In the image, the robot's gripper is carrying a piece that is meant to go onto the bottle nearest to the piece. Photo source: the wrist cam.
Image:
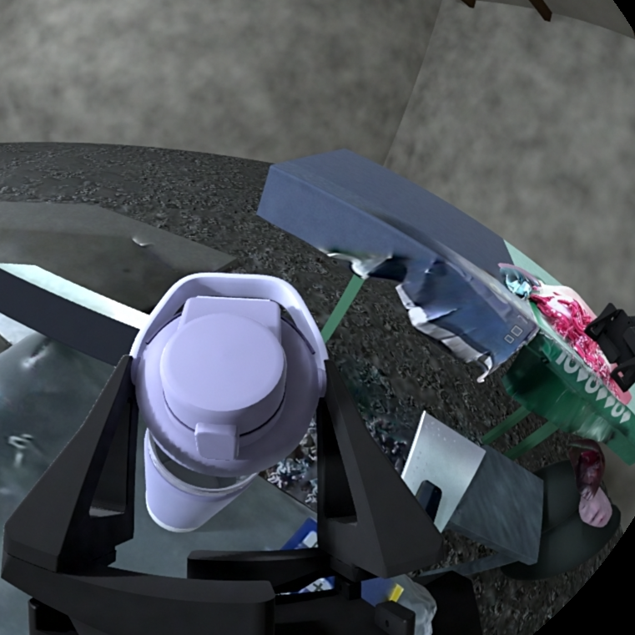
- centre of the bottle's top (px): (210, 432)
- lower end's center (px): (228, 396)
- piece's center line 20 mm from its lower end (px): (227, 370)
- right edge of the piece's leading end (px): (310, 419)
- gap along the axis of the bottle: 40 mm
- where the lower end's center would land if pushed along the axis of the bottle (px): (212, 432)

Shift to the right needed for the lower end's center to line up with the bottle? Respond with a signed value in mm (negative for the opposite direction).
-1

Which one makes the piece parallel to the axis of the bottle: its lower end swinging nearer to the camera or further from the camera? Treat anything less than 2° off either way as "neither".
nearer

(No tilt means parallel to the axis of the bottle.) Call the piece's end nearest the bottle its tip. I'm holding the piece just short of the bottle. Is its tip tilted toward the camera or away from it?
Away from the camera.

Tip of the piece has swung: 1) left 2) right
2

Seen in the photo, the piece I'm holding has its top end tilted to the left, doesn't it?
Yes
